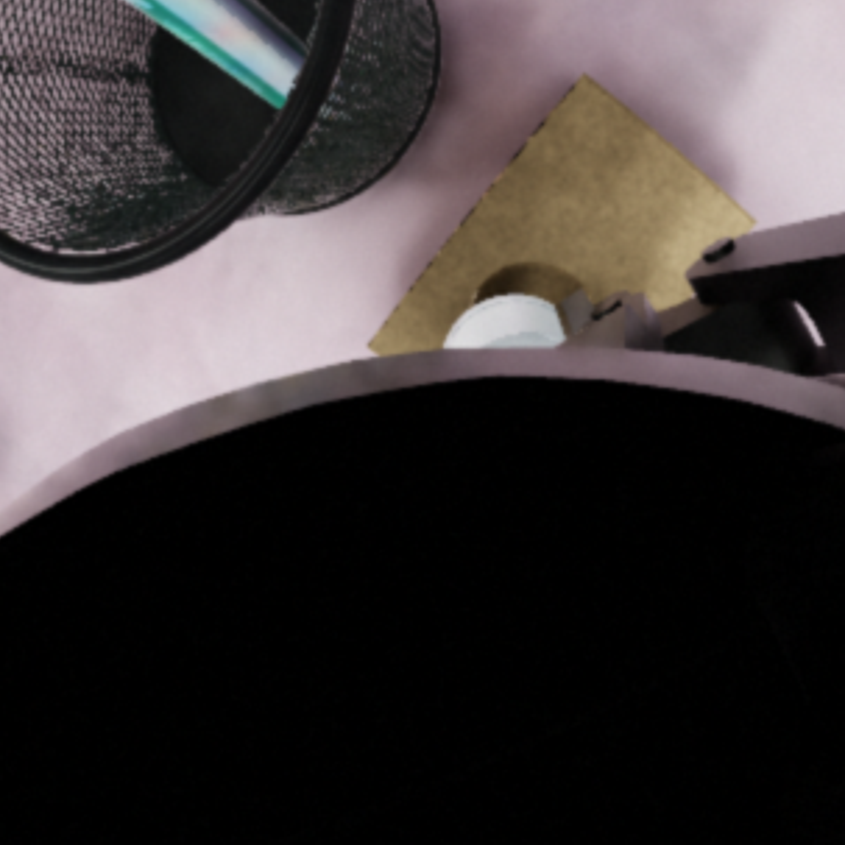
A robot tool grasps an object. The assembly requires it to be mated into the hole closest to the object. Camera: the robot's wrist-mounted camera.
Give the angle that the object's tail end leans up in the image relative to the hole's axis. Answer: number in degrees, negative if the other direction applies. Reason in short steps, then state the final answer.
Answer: Leading end at x=512, y=359
10 mm back along its center line: x=517, y=381
If it were straight, that would be at x=507, y=373
The difference has a component of 8.0 px down in the image
At about 4.79 px/mm, that's 8.0 / 4.79 = 1.7 mm
Its tail end leans asin(1.7 / 10) = 10° that way, so its leading end points up in the image
Answer: -10

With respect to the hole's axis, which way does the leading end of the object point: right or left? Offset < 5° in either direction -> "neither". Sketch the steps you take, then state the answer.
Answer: Leading end at x=512, y=359
10 mm back along its center line: x=517, y=381
If it were straight, that would be at x=507, y=373
The difference has a component of 9.9 px right
At about 5.0 px/mm, that's 9.9 / 5.0 = 2.0 mm
Its tail end leans asin(2.0 / 10) = 12° that way, so its leading end points left
Answer: left

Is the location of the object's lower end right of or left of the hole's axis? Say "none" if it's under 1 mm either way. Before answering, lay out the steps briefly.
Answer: Leading end at x=512, y=359, hole at x=532, y=328
Gap along the axis ≈ 12.1 mm
Pushed straight in, it lands at x=516, y=345
Its miss has a component of 15.5 px left
Scale that way ≈ 4.41 px/mm
Offset = 15.5 / 4.41 = 3.5 mm
Answer: left

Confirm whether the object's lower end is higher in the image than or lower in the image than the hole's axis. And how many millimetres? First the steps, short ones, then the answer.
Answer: Leading end at x=512, y=359, hole at x=532, y=328
Gap along the axis ≈ 12.1 mm
Pushed straight in, it lands at x=516, y=345
Its miss has a component of 17.4 px down in the image
Scale that way ≈ 4.28 px/mm
Offset = 17.4 / 4.28 = 4.1 mm
Answer: lower, 4.1 mm

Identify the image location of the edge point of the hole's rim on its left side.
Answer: x=465, y=326

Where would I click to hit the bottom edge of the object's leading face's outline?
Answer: x=510, y=420

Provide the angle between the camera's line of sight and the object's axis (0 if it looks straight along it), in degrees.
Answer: 26°

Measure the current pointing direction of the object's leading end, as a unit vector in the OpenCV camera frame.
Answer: [-0.09, -0.51, 0.86]

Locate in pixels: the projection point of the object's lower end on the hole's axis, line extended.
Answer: x=528, y=341

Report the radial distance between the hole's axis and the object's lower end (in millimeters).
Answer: 5.4 mm
